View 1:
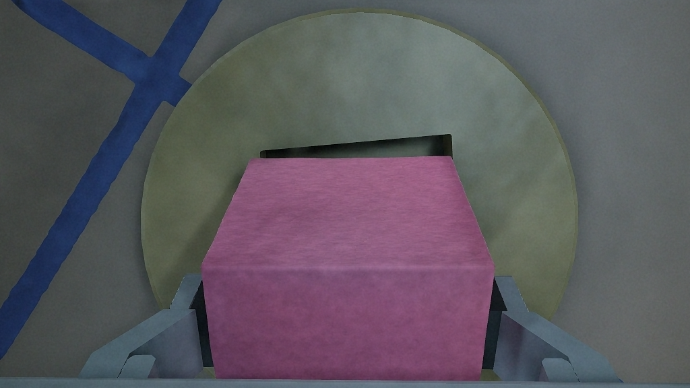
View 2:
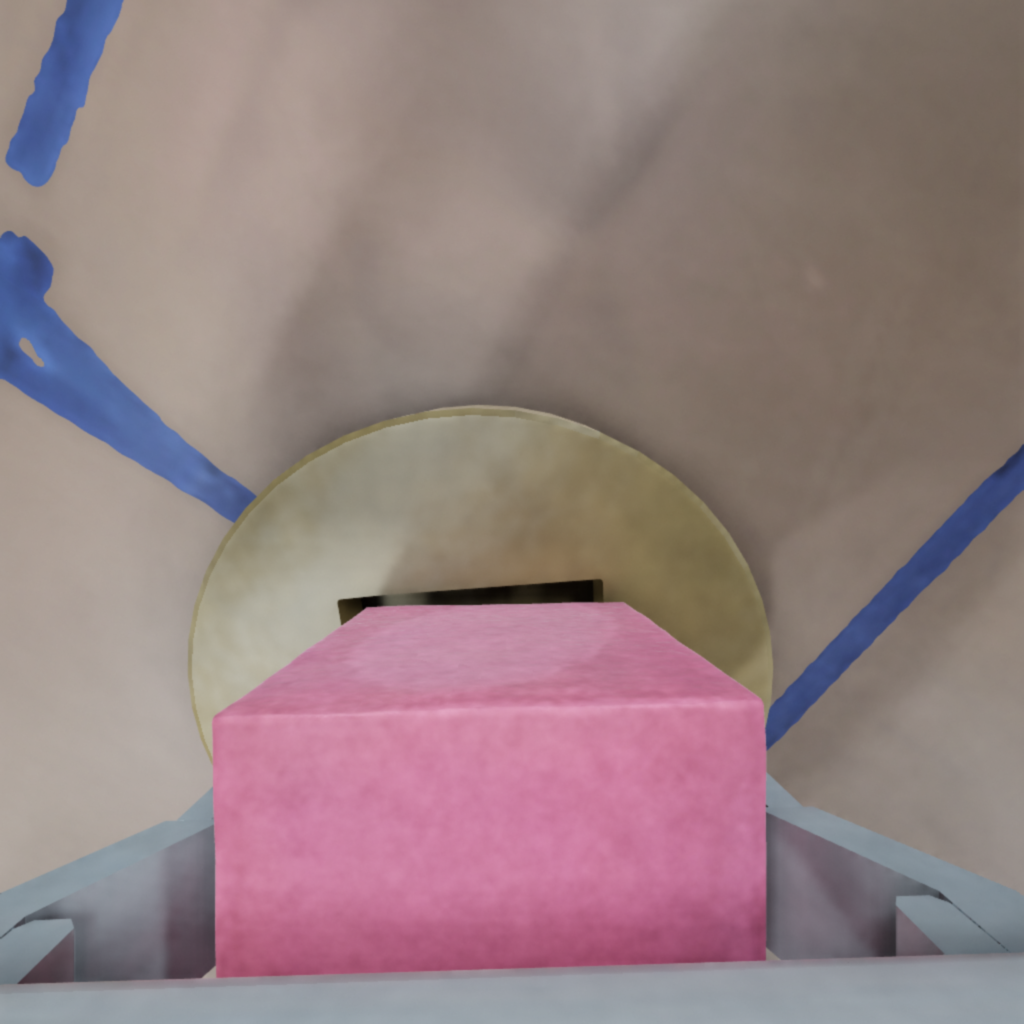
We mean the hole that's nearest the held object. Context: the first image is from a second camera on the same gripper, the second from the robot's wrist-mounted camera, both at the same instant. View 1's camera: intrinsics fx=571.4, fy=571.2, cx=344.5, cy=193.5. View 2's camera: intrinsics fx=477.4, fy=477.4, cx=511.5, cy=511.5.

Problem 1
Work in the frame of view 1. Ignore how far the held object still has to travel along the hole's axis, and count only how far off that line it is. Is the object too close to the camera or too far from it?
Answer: Too close
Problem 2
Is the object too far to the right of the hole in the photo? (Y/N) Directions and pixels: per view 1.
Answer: N
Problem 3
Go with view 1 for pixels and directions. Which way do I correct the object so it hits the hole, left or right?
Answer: right
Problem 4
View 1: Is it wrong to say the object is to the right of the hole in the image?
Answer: Yes
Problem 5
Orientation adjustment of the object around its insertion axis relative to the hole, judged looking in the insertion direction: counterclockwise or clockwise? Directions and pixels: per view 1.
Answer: counterclockwise
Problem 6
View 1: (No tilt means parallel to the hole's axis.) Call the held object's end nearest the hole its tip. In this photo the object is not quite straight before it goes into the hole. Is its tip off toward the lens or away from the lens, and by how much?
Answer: Toward the lens, 14°
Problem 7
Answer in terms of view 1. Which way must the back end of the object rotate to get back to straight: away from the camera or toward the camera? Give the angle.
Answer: Toward the camera, 14°
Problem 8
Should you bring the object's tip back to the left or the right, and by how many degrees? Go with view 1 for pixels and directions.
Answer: The left, 3°
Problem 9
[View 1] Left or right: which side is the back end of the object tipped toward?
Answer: Left
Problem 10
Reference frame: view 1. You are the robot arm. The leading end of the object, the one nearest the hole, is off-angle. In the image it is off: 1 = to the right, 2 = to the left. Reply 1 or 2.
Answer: 1
